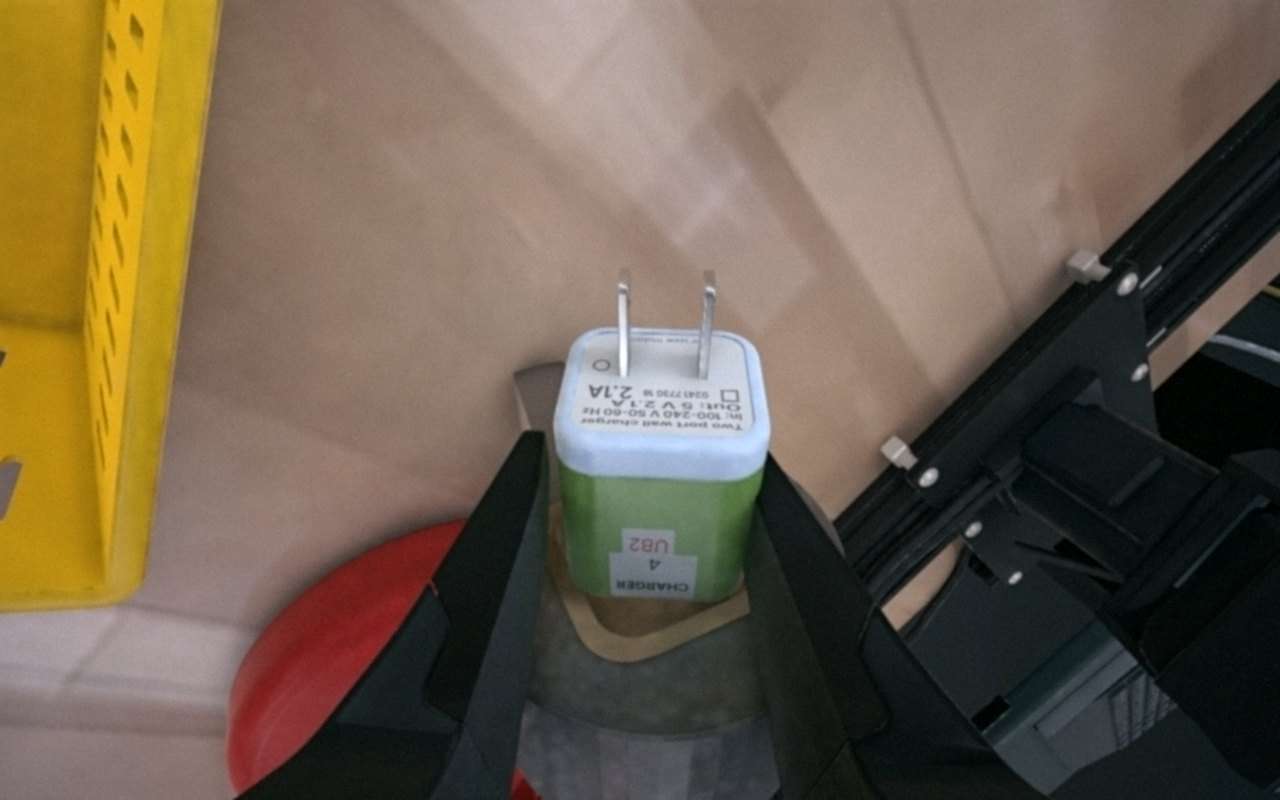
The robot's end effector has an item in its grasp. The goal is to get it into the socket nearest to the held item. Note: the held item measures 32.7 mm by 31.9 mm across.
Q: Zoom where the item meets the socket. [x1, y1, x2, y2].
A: [410, 240, 970, 800]
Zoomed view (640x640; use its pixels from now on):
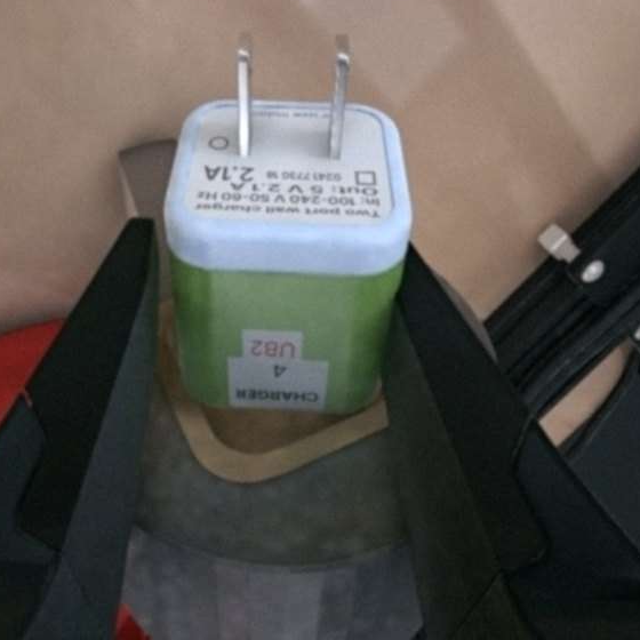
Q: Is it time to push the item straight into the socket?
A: No. Tilt the item's rear end 2° away from the camera, pivoting on its leading end. Roll it 29° counterclockwise, as seen from its rear end. Then push it straight in.
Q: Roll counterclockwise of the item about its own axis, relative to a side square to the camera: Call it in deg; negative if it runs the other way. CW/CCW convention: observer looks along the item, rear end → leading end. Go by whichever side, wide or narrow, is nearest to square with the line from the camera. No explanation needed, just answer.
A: 0
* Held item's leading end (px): (282, 337)
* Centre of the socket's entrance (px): (281, 350)
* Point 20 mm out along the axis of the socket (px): (283, 268)
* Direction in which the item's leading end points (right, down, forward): [-0.01, 0.78, 0.63]
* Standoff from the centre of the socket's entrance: 3.6 mm
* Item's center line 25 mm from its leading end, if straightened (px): (284, 228)
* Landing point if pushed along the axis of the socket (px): (282, 350)
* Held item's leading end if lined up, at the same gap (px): (281, 337)
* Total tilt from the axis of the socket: 2°
